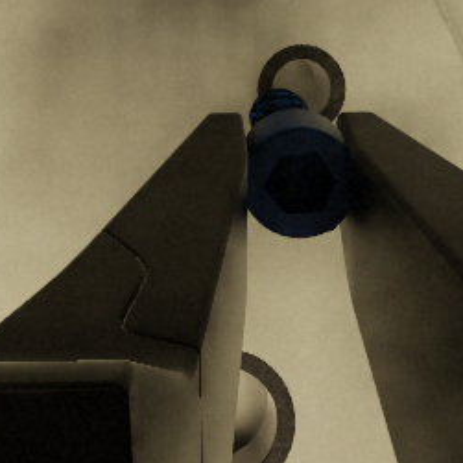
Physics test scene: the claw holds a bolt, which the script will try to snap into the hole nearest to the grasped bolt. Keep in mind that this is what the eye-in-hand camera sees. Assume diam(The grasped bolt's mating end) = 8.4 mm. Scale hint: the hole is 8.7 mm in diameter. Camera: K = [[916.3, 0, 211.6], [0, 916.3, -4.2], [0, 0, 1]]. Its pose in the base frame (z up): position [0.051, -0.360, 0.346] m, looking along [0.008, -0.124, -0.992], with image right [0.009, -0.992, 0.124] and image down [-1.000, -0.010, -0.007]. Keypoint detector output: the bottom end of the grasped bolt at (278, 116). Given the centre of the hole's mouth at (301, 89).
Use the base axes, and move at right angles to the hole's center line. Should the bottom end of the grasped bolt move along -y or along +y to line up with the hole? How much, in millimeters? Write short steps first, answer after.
Move right ≈ 4.2 mm, along [0.01, -1.00, 0.00]
Move down in the image ≈ -3.3 mm, along [-1.00, -0.01, 0.00]
y: 4.2 × -1.0 + -3.3 × -0.01 = -4.2 mm
Answer: -y, 4.2 mm
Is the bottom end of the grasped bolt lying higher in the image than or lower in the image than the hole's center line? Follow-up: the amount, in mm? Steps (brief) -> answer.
Leading end at (278, 116), hole at (301, 89)
Gap along the axis ≈ 3.7 mm
Pushed straight in, it lands at (273, 113)
Its miss has a component of 23.0 px down in the image
Scale that way ≈ 6.95 px/mm
Offset = 23.0 / 6.95 = 3.3 mm
Answer: Lower, 3.3 mm
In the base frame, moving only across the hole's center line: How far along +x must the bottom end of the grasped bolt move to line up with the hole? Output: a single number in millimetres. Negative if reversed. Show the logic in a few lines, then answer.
Move right ≈ 4.2 mm, along [0.01, -1.00, 0.00]
Move down in the image ≈ -3.3 mm, along [-1.00, -0.01, 0.00]
x: 4.2 × 0.01 + -3.3 × -1.0 = 3.3 mm
Answer: 3.3
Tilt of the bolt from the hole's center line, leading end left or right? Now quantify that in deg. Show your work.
Leading end at (278, 116)
20 mm back along its center line: (291, 158)
If it were straight, that would be at (311, 136)
The difference has a component of 19.7 px left
At about 8.3 px/mm, that's 19.7 / 8.3 = 2.4 mm
Its rear end leans asin(2.4 / 20) = 7° that way, so its leading end points right
Answer: Right, 7°
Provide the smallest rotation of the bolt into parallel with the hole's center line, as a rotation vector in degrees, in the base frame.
[7, 7, 0]
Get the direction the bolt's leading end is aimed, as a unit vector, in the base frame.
[0.13, -0.12, -0.98]
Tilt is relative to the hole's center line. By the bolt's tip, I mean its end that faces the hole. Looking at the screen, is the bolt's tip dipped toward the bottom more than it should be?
No
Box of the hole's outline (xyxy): [271, 59, 331, 119]
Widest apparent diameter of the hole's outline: 61 px
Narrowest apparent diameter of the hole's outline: 59 px
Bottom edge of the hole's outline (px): (301, 120)
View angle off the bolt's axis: 15°
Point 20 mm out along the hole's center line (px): (337, 105)
